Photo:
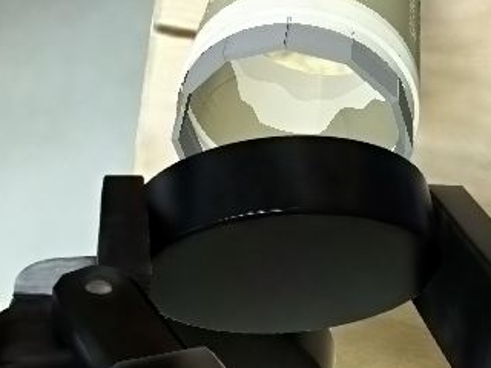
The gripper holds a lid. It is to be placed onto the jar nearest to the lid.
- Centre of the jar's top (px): [287, 145]
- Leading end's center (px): [276, 210]
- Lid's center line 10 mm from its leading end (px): [282, 264]
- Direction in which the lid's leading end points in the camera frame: [0.01, -0.82, 0.57]

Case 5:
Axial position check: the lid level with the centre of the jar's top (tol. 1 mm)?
No
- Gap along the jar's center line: 18.6 mm
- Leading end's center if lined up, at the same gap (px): [276, 208]
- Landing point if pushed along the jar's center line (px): [287, 147]
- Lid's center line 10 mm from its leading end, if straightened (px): [269, 249]

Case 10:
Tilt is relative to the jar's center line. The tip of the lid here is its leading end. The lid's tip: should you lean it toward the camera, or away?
away

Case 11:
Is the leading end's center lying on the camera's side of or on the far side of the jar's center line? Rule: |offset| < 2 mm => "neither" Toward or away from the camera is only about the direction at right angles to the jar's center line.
neither
